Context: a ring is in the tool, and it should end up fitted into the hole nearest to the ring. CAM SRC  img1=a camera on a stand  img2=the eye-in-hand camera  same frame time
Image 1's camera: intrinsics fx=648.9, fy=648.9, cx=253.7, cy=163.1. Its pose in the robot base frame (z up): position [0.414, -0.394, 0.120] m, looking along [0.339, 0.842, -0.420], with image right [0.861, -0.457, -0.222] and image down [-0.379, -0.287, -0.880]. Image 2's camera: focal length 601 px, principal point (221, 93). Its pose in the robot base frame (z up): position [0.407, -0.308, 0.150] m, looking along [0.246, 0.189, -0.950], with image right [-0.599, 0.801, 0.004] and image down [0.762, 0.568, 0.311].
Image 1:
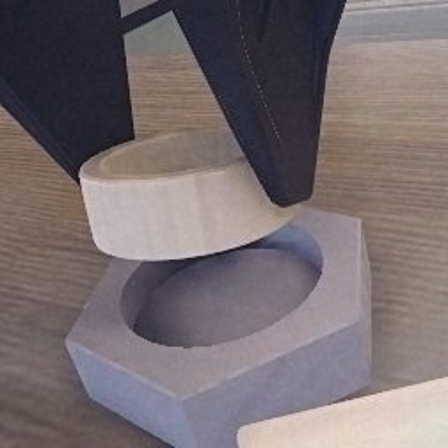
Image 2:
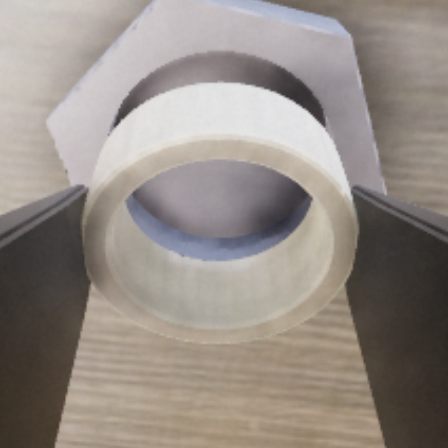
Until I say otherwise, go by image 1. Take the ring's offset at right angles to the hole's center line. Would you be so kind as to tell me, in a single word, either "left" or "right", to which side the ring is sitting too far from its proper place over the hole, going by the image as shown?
left
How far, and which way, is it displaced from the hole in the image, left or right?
1 mm left
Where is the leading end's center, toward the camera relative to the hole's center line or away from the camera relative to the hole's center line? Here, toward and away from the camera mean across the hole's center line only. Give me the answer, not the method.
Toward
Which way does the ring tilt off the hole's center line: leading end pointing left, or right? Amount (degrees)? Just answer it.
6 degrees left
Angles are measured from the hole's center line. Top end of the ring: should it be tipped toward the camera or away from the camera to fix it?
toward
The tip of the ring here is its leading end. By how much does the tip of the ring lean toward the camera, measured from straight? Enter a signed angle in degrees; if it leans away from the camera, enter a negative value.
9°
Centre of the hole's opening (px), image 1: (220, 274)
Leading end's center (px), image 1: (197, 217)
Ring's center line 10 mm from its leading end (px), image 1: (189, 171)
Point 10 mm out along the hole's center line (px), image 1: (209, 236)
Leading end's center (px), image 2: (218, 190)
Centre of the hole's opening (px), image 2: (220, 162)
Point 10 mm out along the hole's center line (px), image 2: (220, 185)
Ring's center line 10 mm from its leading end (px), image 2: (219, 230)
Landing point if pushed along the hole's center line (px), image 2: (218, 151)
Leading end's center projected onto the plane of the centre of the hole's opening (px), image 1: (217, 281)
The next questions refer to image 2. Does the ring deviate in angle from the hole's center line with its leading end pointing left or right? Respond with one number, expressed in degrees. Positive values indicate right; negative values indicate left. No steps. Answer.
-1
